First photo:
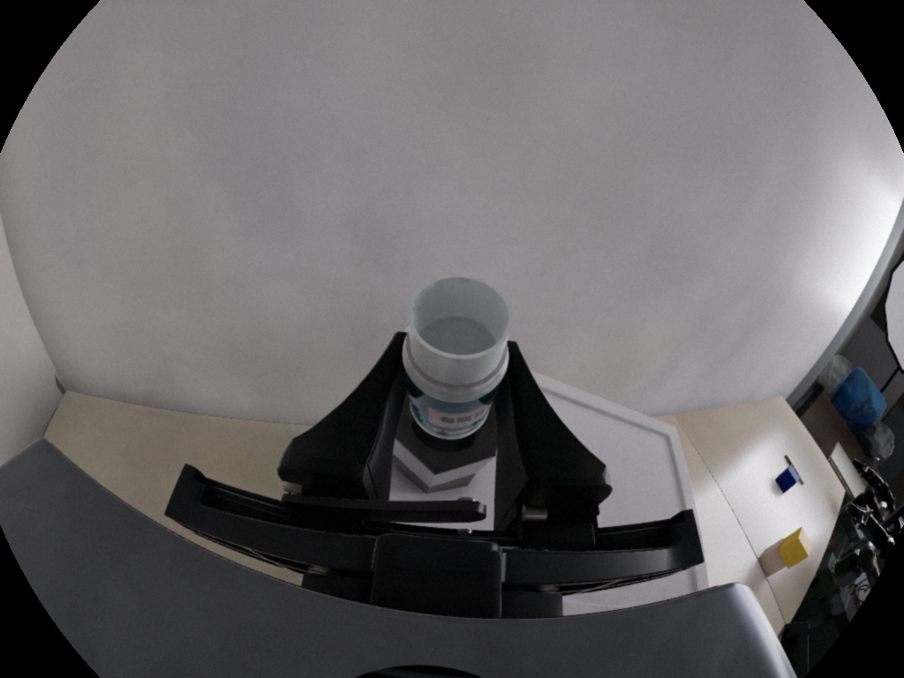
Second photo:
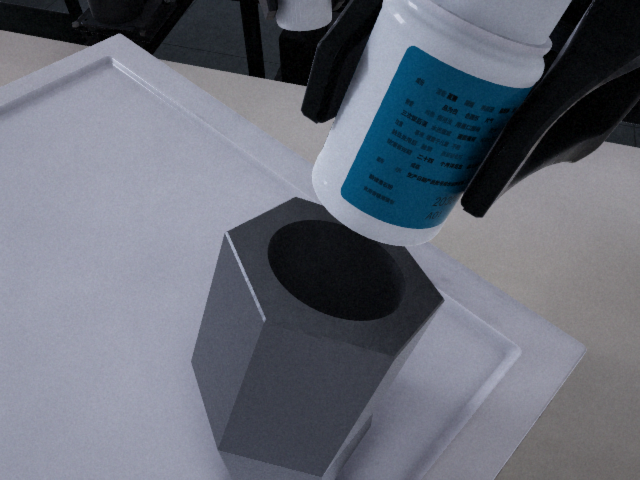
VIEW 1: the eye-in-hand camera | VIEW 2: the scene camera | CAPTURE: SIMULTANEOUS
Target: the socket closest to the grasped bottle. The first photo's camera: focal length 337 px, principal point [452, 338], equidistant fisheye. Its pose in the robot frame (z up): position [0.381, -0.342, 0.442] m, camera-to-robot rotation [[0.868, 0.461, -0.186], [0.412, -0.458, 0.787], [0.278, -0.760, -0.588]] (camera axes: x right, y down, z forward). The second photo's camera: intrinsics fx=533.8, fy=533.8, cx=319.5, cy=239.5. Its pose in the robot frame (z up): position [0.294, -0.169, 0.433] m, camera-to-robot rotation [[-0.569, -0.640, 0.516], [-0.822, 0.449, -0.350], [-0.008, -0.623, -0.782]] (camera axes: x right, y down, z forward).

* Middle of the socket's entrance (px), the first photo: [448, 414]
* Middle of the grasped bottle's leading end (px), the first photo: [449, 402]
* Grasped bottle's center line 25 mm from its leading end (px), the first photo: [452, 379]
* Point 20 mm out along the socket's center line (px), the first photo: [452, 400]
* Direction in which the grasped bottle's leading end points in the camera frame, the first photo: [-0.05, 0.54, 0.84]
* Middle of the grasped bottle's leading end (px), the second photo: [374, 201]
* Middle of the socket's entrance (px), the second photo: [338, 265]
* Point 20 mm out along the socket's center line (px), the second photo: [362, 210]
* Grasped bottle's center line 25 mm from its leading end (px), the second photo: [417, 120]
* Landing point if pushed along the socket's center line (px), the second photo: [345, 264]
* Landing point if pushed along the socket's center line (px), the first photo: [445, 417]
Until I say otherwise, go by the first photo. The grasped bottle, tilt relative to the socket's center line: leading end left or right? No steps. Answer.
Right
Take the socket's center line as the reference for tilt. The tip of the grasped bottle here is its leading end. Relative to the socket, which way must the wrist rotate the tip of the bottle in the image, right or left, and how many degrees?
Left, 3 degrees
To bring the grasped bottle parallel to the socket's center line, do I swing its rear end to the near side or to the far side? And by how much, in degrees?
Near side, 1°
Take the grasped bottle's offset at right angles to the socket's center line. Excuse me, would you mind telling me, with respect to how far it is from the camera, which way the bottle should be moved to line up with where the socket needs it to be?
Farther from the camera
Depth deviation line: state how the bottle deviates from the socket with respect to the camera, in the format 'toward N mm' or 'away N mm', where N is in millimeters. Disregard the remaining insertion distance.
toward 2.6 mm
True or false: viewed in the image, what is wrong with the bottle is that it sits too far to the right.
False
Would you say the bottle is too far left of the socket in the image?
Yes
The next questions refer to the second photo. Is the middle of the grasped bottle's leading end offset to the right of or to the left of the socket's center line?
Right
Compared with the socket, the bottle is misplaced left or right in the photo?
Right
